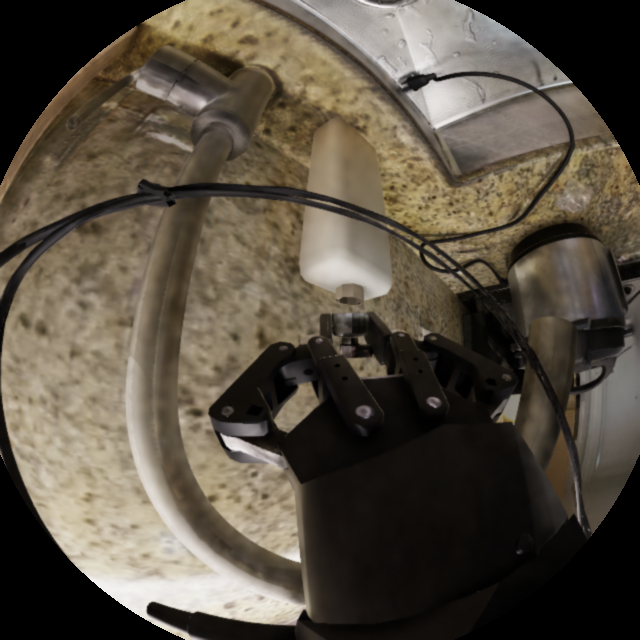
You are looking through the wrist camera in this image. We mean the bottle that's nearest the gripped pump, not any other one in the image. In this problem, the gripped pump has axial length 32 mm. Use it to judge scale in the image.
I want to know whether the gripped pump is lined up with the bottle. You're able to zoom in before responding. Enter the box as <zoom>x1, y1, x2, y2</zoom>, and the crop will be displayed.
<zoom>290, 260, 390, 360</zoom>
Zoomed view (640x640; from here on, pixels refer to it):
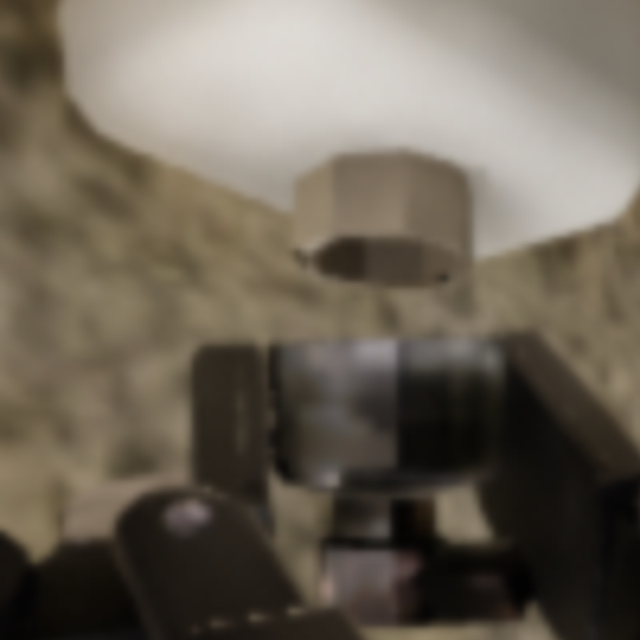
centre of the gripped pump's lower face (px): (385,334)
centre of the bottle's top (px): (383,261)
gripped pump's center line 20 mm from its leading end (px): (383,521)
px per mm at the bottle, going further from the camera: 3.1
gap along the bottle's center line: 8.2 mm
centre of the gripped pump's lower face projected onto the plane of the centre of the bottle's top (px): (386,261)
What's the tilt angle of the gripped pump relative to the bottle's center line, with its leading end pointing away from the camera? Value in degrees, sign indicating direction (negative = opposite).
-18
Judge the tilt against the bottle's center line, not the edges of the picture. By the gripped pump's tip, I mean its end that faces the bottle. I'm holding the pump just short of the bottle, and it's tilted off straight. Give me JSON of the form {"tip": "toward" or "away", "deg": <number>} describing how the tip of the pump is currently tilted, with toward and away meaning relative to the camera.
{"tip": "toward", "deg": 18}
